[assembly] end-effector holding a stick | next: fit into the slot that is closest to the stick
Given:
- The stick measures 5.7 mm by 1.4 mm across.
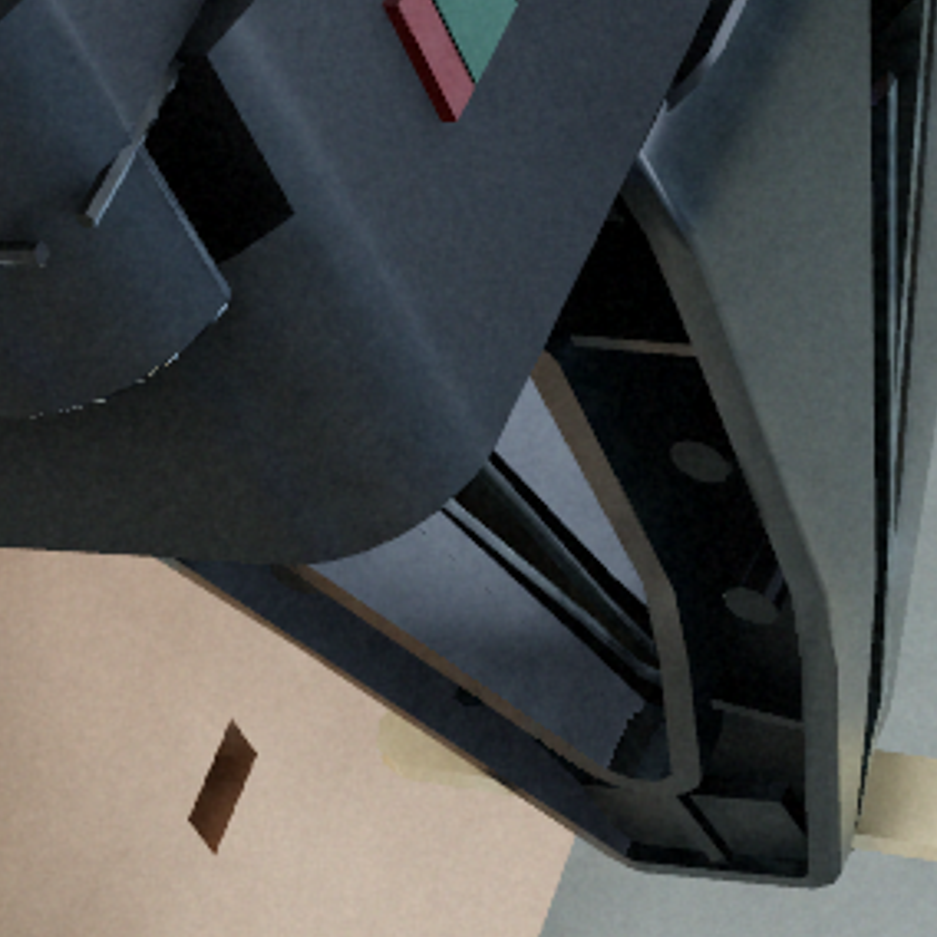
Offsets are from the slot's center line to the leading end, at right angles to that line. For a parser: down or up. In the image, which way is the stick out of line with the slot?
up
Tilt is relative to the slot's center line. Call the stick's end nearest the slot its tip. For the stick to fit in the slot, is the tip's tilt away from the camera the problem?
No
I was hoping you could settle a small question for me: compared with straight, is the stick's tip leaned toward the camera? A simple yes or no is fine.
Yes
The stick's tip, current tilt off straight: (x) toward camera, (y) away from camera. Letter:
x
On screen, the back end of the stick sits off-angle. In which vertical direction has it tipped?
Down
